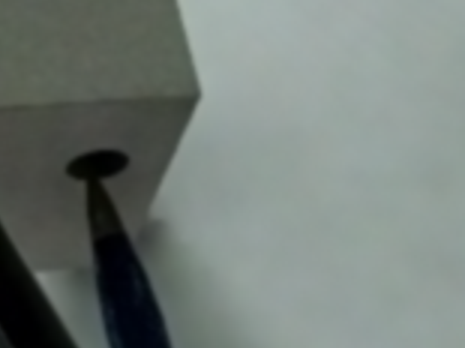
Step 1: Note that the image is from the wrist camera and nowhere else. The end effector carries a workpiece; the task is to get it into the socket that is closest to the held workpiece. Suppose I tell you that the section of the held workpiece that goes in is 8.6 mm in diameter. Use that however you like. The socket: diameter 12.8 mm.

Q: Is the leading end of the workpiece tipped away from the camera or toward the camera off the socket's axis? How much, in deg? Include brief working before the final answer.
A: If it were straight, the workpiece would be seen about 64° from end-on
It's seen about 68° from end-on
Its back end leans 68 - 64 = 4° away from the camera, so its leading end points toward the camera
Final answer: 4 degrees toward
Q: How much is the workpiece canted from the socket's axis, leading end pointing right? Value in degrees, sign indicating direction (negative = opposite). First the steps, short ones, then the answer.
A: Leading end at x=91, y=176
30 mm back along its center line: x=132, y=317
If it were straight, that would be at x=116, y=318
The difference has a component of 16.0 px right
At about 5.32 px/mm, that's 16.0 / 5.32 = 3.0 mm
Its back end leans asin(3.0 / 30) = 6° that way, so its leading end points left
Final answer: -6
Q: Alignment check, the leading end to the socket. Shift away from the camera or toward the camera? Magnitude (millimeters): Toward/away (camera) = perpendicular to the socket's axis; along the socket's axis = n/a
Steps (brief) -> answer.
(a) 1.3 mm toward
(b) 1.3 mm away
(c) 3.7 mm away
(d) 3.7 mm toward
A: Leading end at x=91, y=176, socket at x=97, y=165
Gap along the axis ≈ 0.2 mm
Pushed straight in, it lands at x=91, y=175
Its miss has a component of 8.1 px away from the camera
Scale that way ≈ 2.19 px/mm
Offset = 8.1 / 2.19 = 3.7 mm
Final answer: d
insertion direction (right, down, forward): [-0.17, -0.88, 0.45]
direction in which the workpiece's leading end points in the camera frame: [-0.27, -0.89, 0.38]
